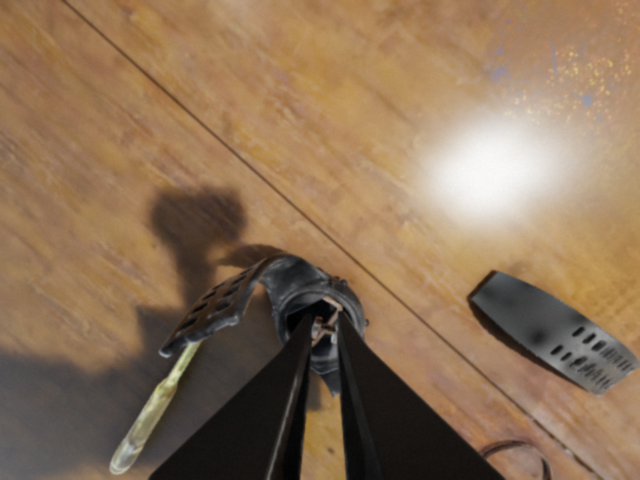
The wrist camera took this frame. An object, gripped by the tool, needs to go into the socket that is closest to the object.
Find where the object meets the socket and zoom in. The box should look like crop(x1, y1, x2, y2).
crop(260, 230, 400, 370)
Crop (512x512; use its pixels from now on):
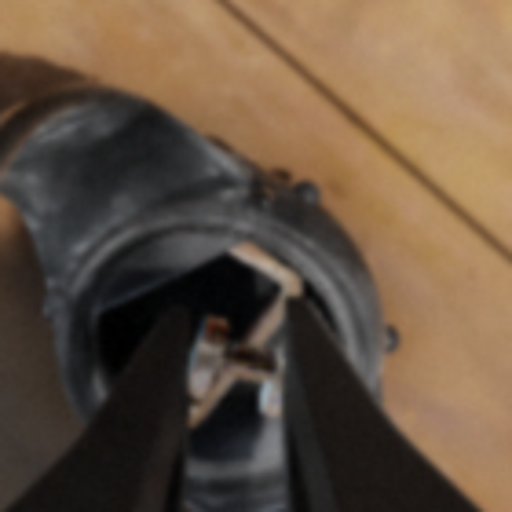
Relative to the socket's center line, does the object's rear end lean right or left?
Right
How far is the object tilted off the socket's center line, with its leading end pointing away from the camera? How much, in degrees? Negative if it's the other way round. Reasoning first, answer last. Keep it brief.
Leading end at (243, 355)
10 mm back along its center line: (242, 425)
If it were straight, that would be at (236, 401)
The difference has a component of 25.3 px farther from the camera
At about 7.27 px/mm, that's 25.3 / 7.27 = 3.5 mm
Its rear end leans asin(3.5 / 10) = 20° that way, so its leading end points closer to the camera
=> -20
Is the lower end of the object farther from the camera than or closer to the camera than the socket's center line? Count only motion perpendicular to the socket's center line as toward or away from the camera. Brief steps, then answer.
Leading end at (243, 355), socket at (211, 357)
Gap along the axis ≈ 3.5 mm
Pushed straight in, it lands at (245, 341)
Its miss has a component of 23.3 px closer to the camera
Scale that way ≈ 6.54 px/mm
Offset = 23.3 / 6.54 = 3.6 mm
=> Closer
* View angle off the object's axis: 53°
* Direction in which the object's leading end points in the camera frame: [0.03, -0.53, 0.85]
